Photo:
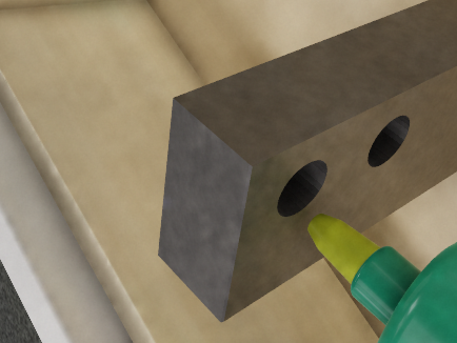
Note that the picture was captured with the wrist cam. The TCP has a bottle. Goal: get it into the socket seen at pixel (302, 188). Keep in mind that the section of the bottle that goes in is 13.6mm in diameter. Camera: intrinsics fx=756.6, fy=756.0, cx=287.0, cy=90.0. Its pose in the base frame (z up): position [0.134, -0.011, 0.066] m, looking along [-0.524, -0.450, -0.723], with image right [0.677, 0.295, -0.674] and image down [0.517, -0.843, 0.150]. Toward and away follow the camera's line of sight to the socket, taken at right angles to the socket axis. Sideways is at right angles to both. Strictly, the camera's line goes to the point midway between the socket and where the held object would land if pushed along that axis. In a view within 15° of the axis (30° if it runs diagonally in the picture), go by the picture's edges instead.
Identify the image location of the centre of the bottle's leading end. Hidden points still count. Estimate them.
(314, 221)
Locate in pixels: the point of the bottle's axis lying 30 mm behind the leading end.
(417, 310)
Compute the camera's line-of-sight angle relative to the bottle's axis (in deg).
69 deg
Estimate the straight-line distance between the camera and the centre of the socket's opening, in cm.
16.7 cm
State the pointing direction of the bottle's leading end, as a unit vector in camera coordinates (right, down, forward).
[-0.69, -0.53, 0.49]
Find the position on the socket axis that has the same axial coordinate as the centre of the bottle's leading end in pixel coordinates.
(310, 195)
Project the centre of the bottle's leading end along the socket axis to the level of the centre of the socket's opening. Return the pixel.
(307, 215)
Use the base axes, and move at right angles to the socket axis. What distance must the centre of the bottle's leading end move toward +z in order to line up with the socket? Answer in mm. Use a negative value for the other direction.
+6.0
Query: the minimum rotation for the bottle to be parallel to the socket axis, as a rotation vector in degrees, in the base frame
[0, -2, 1]
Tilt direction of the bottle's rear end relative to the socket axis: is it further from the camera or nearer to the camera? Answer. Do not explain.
Further
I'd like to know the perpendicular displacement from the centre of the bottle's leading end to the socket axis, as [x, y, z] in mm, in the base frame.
[0.0, 9.6, 6.0]
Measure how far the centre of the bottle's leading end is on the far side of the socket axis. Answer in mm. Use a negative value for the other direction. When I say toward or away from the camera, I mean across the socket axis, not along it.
+10.7
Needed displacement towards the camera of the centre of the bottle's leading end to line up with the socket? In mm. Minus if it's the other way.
+10.7
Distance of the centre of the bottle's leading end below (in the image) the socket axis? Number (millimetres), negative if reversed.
+3.8
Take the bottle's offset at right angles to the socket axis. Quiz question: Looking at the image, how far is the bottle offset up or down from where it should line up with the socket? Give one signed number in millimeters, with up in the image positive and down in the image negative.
-3.8 mm
